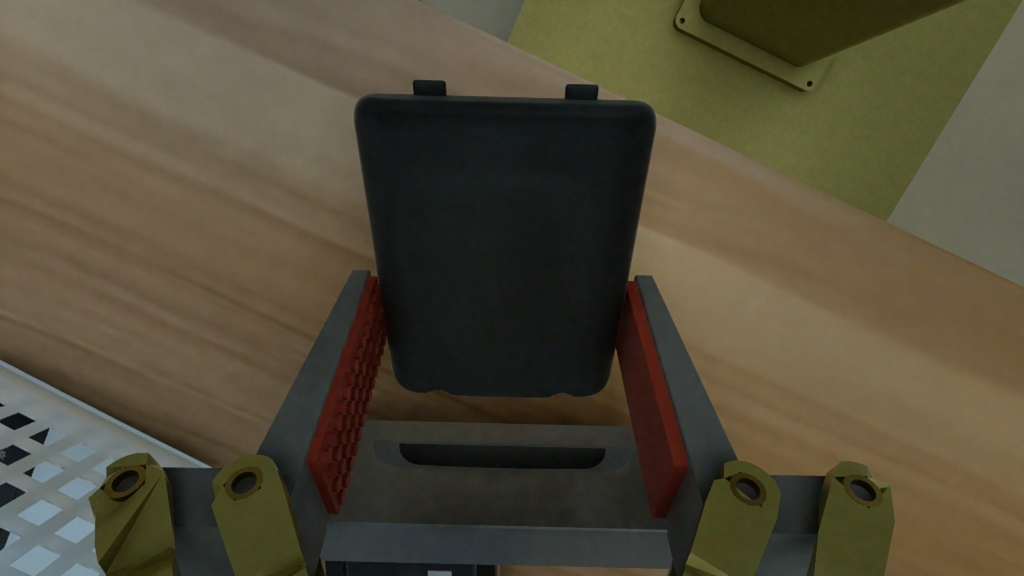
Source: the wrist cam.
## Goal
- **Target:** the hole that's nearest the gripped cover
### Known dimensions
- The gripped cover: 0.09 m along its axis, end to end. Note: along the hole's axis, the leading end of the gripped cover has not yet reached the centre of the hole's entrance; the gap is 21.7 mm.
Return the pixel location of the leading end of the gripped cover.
[500, 393]
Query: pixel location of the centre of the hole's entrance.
[502, 456]
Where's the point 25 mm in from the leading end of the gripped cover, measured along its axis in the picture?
[501, 330]
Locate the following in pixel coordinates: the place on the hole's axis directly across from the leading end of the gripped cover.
[503, 414]
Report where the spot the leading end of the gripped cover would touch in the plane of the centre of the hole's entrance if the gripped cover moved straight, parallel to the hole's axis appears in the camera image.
[500, 435]
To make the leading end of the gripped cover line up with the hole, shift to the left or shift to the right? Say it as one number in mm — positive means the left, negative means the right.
-0.8
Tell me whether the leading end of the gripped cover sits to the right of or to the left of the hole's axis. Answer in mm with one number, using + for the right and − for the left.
-0.8
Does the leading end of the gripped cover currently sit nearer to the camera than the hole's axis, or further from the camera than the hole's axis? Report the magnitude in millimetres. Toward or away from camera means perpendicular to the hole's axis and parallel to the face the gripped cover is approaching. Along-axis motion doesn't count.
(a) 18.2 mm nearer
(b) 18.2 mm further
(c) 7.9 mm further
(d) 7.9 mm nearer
c
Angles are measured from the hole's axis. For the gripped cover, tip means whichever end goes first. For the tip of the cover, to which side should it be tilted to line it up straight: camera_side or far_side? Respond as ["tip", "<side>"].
["tip", "far_side"]
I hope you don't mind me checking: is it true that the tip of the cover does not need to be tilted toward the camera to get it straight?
Yes
